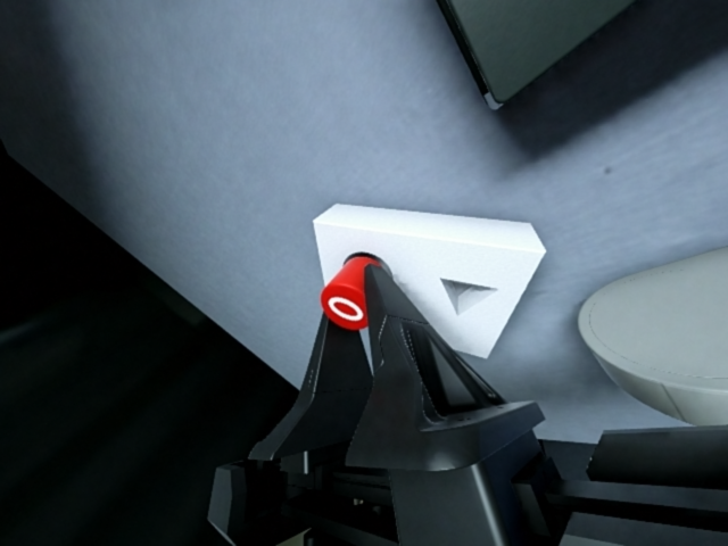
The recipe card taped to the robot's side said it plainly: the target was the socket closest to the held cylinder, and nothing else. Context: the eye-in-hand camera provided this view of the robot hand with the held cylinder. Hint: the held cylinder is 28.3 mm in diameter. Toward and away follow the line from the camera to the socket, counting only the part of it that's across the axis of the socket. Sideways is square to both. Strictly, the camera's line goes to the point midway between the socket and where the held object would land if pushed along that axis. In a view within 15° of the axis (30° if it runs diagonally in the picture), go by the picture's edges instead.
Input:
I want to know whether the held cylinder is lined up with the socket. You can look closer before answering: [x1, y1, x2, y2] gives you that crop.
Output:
[330, 230, 450, 350]
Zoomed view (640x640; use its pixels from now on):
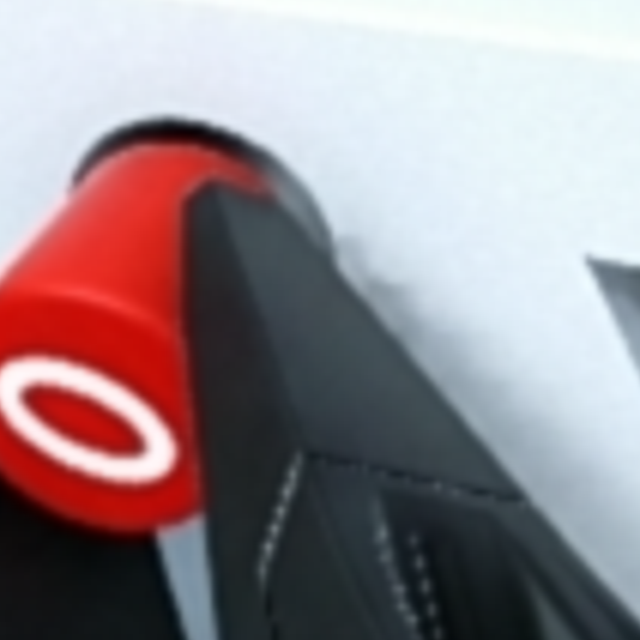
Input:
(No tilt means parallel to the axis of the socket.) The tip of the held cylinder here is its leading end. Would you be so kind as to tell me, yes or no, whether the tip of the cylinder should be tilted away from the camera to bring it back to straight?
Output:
No
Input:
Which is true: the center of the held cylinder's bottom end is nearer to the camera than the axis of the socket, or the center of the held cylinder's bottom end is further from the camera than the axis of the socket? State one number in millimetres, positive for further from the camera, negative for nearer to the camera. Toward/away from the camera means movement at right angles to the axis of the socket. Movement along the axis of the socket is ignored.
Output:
-0.4
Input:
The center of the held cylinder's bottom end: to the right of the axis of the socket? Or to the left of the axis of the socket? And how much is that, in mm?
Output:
0.2 mm right
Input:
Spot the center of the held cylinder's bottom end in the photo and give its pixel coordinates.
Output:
(190, 256)
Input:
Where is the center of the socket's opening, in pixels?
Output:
(197, 241)
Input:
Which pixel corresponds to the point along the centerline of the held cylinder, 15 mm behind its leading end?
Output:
(139, 334)
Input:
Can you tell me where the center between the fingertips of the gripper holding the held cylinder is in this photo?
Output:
(127, 279)
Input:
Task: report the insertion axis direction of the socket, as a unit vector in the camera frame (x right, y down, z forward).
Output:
[0.35, -0.57, 0.74]
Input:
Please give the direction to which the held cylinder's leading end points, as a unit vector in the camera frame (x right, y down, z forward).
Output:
[0.35, -0.50, 0.79]
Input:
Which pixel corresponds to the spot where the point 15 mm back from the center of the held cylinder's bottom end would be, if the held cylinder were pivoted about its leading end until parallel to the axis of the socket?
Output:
(138, 344)
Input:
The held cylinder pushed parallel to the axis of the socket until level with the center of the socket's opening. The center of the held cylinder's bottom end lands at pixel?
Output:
(199, 240)
